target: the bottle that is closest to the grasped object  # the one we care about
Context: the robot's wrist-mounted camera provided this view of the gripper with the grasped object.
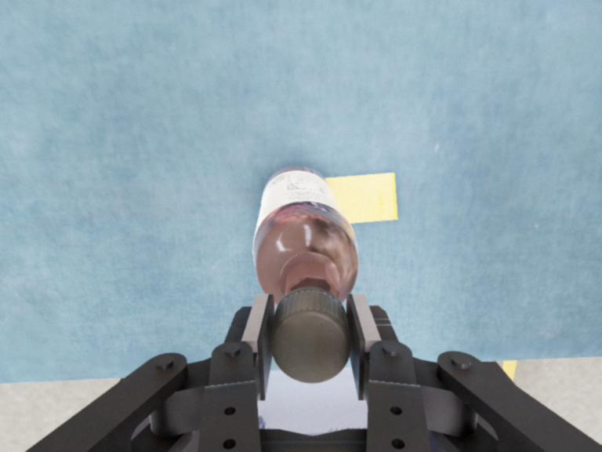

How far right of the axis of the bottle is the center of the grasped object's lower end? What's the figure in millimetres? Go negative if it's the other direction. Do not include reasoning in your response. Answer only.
-2.1
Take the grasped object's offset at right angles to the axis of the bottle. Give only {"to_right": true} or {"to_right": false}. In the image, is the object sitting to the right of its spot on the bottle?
{"to_right": false}
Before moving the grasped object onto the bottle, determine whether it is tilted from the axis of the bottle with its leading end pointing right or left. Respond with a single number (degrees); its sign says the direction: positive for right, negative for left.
4
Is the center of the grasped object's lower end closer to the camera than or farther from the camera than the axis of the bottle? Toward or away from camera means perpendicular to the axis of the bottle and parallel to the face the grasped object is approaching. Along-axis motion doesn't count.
closer
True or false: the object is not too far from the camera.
True
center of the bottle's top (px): (312, 299)
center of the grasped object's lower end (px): (310, 321)
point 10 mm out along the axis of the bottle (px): (314, 310)
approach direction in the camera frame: [-0.05, -0.29, 0.95]
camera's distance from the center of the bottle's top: 18.0 cm
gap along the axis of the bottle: 19.7 mm
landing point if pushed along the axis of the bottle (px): (307, 298)
